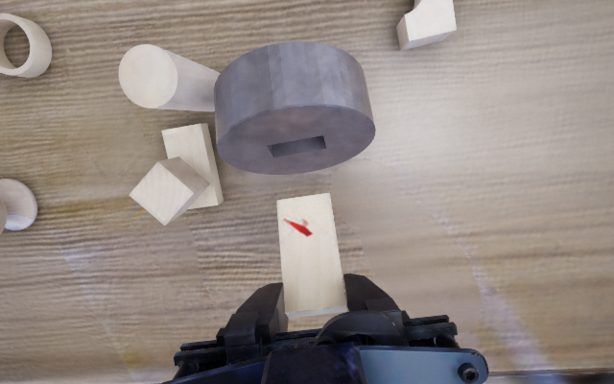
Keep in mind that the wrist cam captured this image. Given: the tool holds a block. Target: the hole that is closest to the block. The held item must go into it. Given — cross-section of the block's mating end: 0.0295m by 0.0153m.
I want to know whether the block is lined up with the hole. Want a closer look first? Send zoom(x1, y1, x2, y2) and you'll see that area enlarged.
zoom(140, 74, 450, 384)
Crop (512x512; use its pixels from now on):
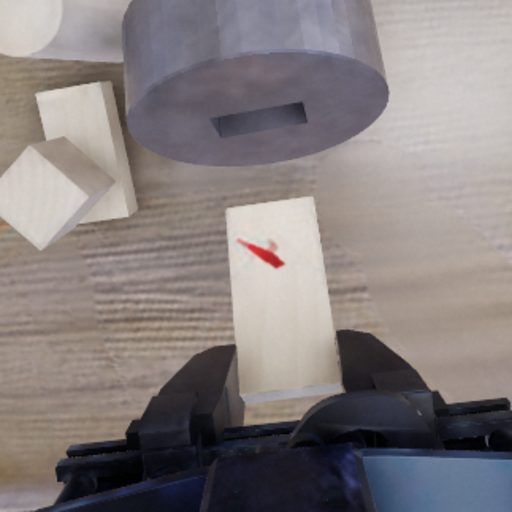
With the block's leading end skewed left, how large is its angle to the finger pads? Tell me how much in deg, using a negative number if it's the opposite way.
1
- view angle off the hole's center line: 66 deg
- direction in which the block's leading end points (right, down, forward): [-0.11, -0.87, 0.49]
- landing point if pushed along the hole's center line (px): (259, 124)
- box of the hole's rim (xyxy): [208, 101, 307, 138]
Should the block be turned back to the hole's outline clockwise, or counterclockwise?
counterclockwise
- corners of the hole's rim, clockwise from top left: (208, 118), (302, 101), (307, 122), (221, 138)
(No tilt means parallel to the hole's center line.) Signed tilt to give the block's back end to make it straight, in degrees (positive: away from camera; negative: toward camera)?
+12°
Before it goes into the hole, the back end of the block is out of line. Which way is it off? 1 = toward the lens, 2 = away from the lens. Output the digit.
1
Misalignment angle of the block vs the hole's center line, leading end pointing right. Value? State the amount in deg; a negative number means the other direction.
0
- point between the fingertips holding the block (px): (289, 373)
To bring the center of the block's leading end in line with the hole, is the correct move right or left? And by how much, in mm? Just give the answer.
0.2 mm right
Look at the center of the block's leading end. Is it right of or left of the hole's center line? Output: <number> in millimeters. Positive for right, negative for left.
-0.2
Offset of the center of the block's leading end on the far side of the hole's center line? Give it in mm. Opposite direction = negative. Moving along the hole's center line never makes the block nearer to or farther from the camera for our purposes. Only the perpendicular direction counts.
3.2
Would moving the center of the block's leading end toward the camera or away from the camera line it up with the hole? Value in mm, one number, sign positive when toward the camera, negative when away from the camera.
3.2
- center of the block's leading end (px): (271, 211)
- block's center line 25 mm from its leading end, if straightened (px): (280, 284)
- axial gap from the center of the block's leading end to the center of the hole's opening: 32.5 mm
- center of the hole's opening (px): (260, 120)
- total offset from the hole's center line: 3.2 mm
